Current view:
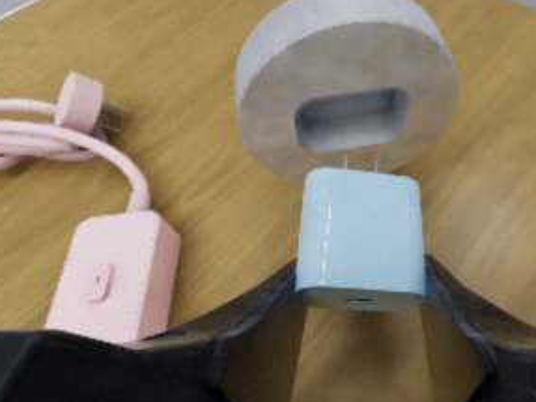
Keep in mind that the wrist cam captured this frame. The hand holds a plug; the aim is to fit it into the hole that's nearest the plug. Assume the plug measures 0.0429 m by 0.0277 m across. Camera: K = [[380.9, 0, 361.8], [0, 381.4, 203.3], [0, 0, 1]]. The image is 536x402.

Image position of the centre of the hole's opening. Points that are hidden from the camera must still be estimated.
(353, 122)

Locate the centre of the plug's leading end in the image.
(360, 156)

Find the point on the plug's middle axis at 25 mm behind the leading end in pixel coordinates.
(360, 211)

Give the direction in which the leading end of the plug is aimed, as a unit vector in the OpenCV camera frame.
[0.01, -0.88, 0.48]

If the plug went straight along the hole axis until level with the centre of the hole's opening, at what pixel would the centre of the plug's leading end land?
(352, 126)

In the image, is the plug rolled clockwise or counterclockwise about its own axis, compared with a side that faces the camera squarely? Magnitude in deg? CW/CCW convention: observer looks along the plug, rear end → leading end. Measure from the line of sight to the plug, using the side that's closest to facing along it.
11° clockwise

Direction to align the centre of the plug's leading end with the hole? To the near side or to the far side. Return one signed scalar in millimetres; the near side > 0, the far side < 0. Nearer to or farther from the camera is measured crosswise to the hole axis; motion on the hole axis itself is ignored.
2.3

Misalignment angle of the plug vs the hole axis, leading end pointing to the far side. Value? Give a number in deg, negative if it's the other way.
0

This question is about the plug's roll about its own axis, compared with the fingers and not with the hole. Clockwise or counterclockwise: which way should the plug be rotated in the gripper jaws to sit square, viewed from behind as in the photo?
Counterclockwise

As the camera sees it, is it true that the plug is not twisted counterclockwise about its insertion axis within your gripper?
Yes

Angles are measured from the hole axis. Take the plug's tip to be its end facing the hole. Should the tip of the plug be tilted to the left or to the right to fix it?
The tip should be tilted to the left.

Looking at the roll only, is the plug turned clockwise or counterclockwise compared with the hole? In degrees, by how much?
10° clockwise

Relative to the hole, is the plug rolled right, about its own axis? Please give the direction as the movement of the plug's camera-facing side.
yes

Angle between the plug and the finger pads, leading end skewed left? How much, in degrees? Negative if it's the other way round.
0

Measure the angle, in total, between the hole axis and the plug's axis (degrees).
13
